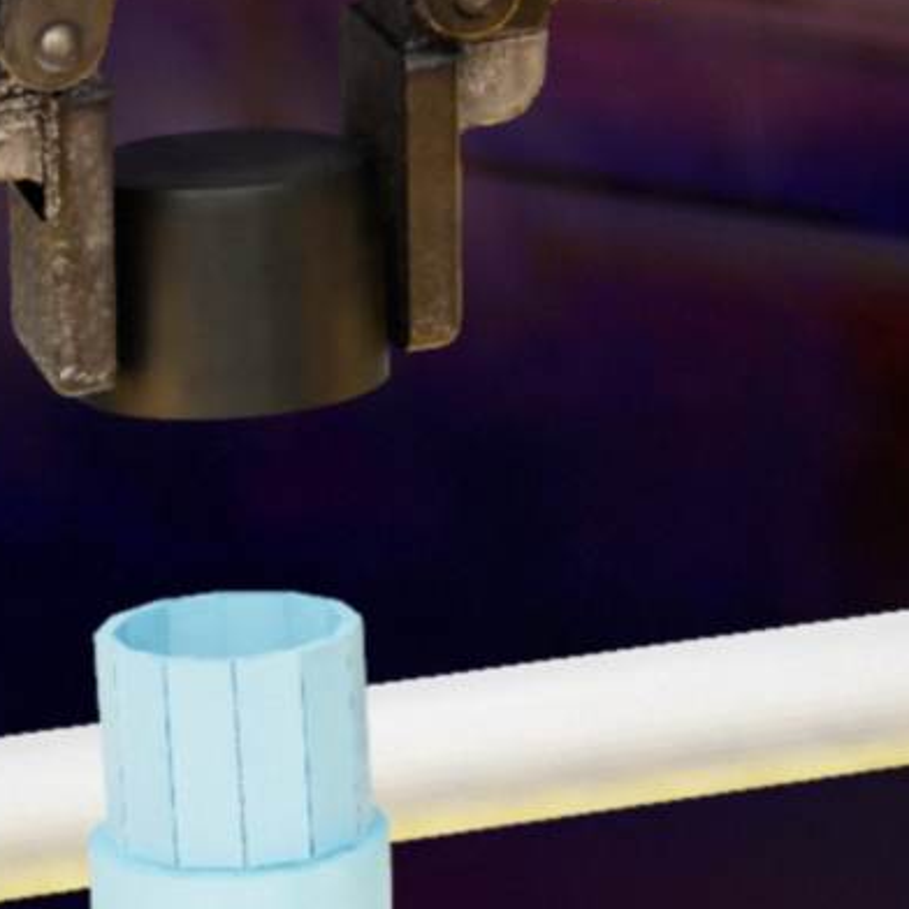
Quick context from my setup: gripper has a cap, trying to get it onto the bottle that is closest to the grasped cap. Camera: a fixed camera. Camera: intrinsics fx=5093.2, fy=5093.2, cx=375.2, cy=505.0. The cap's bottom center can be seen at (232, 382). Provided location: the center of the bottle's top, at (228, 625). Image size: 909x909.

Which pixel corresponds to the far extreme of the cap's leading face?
(230, 348)

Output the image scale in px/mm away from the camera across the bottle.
2.2

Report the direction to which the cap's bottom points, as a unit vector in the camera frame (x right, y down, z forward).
[0.06, 0.97, 0.25]

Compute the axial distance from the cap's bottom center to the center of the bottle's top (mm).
28.8 mm

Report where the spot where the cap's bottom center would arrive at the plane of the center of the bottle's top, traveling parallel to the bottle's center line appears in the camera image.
(247, 615)

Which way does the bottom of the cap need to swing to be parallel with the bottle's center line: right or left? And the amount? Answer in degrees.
Left, 1°

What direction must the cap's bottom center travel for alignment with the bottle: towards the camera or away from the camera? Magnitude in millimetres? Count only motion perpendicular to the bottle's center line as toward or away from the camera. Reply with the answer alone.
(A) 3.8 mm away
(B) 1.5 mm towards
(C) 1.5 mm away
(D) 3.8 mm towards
D

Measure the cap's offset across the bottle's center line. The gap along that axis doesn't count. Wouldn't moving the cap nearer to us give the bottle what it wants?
Yes
